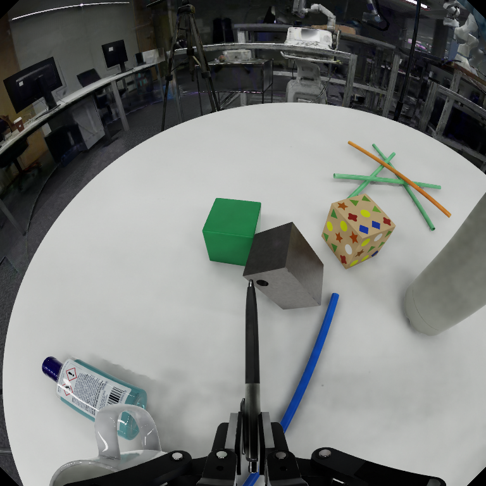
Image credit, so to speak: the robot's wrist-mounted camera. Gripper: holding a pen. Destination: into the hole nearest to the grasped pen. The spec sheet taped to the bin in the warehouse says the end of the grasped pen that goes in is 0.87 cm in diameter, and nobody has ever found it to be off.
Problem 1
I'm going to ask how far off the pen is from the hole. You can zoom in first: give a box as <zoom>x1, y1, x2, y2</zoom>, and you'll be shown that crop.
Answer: <zoom>200, 230, 300, 330</zoom>
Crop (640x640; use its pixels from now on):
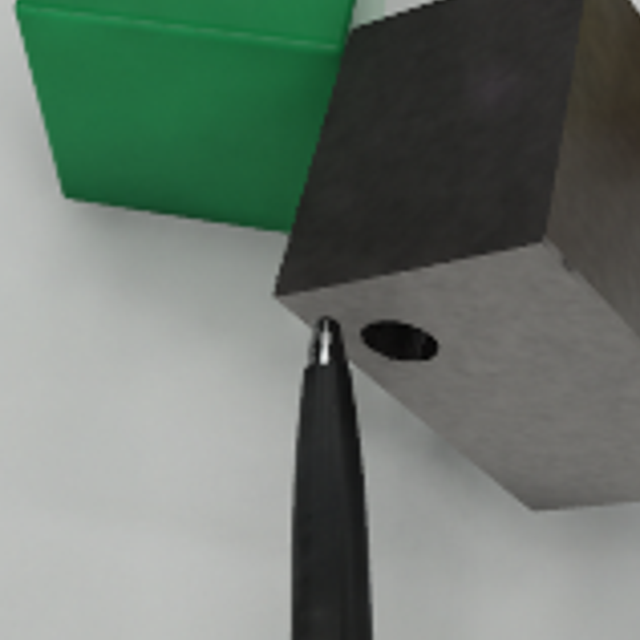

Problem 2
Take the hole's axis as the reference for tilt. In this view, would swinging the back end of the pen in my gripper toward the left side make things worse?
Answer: No

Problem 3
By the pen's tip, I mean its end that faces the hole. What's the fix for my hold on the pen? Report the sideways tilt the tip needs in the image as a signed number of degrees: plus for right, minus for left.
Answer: 14°

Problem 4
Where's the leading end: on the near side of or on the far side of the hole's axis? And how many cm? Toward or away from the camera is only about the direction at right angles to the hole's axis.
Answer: 0.64 cm to the near side

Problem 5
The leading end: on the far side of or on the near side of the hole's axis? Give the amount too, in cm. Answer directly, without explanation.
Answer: 0.64 cm to the near side

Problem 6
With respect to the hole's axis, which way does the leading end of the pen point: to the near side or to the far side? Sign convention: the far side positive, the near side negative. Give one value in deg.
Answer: 5
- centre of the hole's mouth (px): (399, 341)
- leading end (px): (325, 322)
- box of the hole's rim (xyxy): [360, 320, 439, 361]
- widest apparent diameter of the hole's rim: 80 px
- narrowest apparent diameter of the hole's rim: 38 px
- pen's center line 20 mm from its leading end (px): (328, 473)
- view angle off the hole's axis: 62 degrees
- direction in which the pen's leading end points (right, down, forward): [0.00, -0.75, 0.66]
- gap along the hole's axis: 0.34 cm
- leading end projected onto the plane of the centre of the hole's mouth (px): (332, 298)
